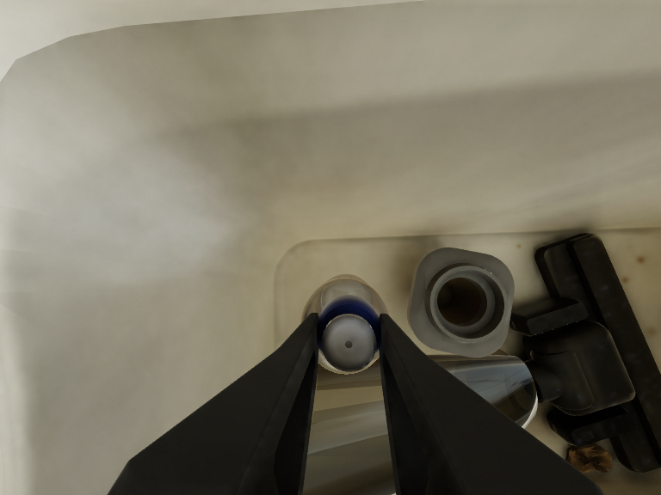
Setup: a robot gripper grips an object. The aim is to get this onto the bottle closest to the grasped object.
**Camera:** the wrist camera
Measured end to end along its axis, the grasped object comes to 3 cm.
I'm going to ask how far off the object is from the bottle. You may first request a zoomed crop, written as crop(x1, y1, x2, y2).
crop(250, 260, 410, 420)
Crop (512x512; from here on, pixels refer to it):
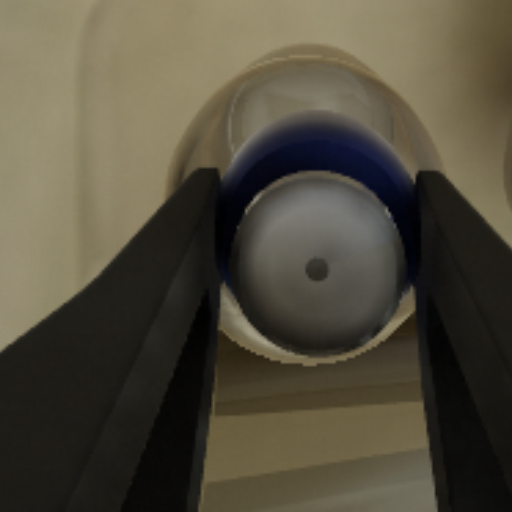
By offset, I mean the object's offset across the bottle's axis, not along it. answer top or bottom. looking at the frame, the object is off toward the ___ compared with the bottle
top
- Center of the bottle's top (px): (303, 282)
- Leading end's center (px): (317, 206)
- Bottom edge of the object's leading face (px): (317, 305)
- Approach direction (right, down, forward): [0.06, 0.08, 1.00]
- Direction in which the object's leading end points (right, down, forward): [0.07, 0.07, 1.00]
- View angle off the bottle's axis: 16°
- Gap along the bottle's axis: 4.9 mm
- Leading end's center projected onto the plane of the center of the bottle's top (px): (316, 199)
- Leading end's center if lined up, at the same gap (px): (303, 293)
